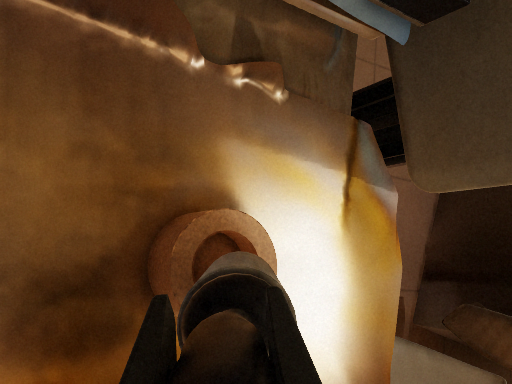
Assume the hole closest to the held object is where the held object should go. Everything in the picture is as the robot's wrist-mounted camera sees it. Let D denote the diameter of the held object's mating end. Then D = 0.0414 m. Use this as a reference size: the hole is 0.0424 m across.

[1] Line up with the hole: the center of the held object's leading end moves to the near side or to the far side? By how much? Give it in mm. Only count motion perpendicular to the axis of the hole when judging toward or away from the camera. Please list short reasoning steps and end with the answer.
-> Leading end at [240, 290], hole at [227, 268]
Gap along the axis ≈ 14.0 mm
Pushed straight in, it lands at [228, 288]
Its miss has a component of 4.0 px to the far side
Scale that way ≈ 1.6 px/mm
Offset = 4.0 / 1.6 = 2.5 mm
Answer: Near side, 2.5 mm
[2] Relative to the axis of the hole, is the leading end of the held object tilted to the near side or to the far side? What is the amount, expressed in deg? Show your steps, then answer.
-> Leading end at [240, 290]
50 mm back along its center line: [241, 306]
If it were straight, that would be at [292, 298]
The difference has a component of 43.1 px to the near side
At about 1.95 px/mm, that's 43.1 / 1.95 = 22.1 mm
Its rear end leans asin(22.1 / 50) = 26° that way, so its leading end points to the far side
Answer: Far side, 26°
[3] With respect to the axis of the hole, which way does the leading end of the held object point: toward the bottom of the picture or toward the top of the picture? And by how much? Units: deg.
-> Up, 7°
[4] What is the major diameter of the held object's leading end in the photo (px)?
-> 78 px
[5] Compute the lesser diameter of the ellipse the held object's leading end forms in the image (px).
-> 76 px
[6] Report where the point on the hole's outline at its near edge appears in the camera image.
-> [191, 263]
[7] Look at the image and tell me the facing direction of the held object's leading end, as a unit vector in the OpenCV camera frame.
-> [-0.05, 0.06, 1.00]
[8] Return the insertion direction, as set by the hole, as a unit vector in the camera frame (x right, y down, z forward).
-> [-0.49, 0.10, 0.86]
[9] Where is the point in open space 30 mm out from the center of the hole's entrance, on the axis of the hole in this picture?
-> [253, 270]
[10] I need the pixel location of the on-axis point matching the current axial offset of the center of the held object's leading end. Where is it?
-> [238, 269]
